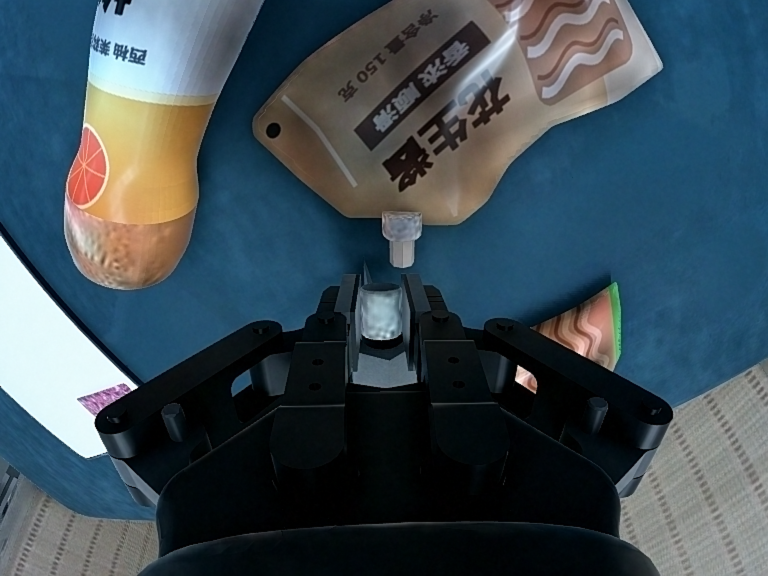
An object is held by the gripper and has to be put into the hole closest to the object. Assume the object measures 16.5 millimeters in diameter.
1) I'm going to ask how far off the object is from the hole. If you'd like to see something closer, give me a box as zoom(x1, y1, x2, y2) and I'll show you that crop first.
zoom(310, 270, 470, 430)
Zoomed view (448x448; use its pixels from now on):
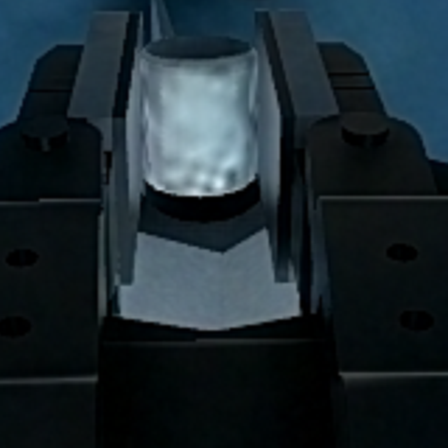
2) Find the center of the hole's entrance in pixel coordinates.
[203, 178]
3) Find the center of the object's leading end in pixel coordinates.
[199, 179]
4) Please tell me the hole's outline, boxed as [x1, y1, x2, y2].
[140, 138, 267, 222]
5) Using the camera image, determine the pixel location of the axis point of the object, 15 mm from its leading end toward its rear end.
[198, 76]
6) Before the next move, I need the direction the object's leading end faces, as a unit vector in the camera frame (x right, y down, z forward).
[0.01, 0.97, 0.24]
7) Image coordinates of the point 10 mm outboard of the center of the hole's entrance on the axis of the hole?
[202, 126]
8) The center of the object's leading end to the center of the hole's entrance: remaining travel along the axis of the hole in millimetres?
5 mm
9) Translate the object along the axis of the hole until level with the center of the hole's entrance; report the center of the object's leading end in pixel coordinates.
[200, 205]
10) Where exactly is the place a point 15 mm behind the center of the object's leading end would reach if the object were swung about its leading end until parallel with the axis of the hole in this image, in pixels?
[197, 94]
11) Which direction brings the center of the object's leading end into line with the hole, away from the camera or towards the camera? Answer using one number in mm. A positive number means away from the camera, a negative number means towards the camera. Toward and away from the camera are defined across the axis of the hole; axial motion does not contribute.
6
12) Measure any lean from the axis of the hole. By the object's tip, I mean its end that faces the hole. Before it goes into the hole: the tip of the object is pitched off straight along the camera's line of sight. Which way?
Toward the lens
